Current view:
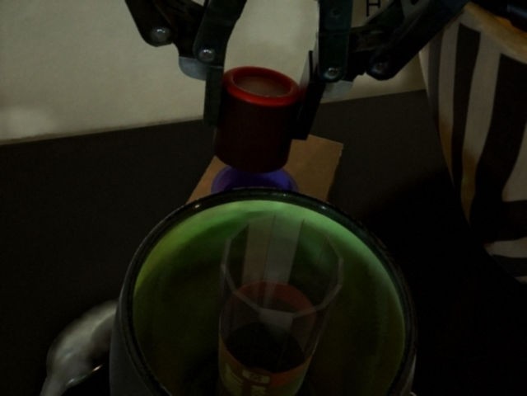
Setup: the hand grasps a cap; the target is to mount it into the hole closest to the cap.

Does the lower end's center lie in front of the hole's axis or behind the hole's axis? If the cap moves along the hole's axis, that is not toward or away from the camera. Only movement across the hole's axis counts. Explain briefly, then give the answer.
Lower end at (250, 151), hole at (255, 190)
Gap along the axis ≈ 33.4 mm
Pushed straight in, it lands at (246, 197)
Its miss has a component of 7.6 px toward the viewer
Scale that way ≈ 1.31 px/mm
Offset = 7.6 / 1.31 = 5.8 mm
=> in front
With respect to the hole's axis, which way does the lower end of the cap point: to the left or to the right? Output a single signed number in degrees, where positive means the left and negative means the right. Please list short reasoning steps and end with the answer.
Lower end at (250, 151)
30 mm back along its center line: (260, 97)
If it were straight, that would be at (255, 102)
The difference has a component of 4.8 px to the right
At about 2.16 px/mm, that's 4.8 / 2.16 = 2.2 mm
Its rear end leans asin(2.2 / 30) = 4° that way, so its lower end points to the left
=> 4
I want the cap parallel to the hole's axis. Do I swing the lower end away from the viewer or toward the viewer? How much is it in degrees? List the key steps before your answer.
If it were straight, the cap would be seen about 48° from end-on
It's seen about 59° from end-on
Its rear end leans 59 - 48 = 11° away from the viewer, so its lower end points toward the viewer
=> 11 deg away
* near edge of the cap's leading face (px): (248, 172)
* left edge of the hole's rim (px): (216, 186)
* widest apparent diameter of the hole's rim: 77 px
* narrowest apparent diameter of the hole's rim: 56 px
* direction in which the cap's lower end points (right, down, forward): [-0.17, 0.79, 0.59]
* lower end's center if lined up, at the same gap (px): (260, 144)
